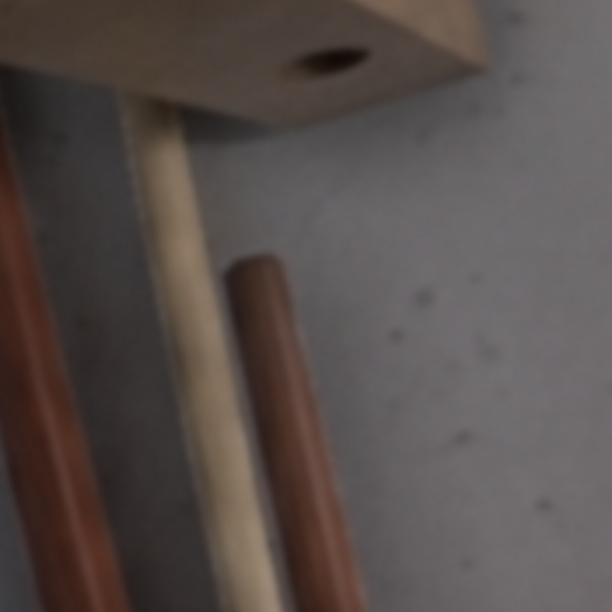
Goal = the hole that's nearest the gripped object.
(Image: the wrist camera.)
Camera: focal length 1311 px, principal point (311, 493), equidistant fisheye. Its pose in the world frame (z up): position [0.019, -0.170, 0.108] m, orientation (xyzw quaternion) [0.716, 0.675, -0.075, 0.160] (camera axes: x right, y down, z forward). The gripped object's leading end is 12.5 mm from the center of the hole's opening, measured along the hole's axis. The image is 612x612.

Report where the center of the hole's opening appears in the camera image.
(321, 64)
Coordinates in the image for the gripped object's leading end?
(249, 259)
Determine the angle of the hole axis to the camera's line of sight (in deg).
75.1
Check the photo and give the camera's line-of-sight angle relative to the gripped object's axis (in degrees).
82.2
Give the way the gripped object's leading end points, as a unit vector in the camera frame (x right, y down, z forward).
[-0.22, -0.97, -0.05]
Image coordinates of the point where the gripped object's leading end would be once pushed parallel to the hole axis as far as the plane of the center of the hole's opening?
(212, 95)
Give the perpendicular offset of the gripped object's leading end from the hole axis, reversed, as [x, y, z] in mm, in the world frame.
[-1.3, 8.2, -0.9]
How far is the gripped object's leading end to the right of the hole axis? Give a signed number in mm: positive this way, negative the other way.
-8
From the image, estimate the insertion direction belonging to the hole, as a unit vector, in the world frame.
[-0.99, -0.15, 0.00]
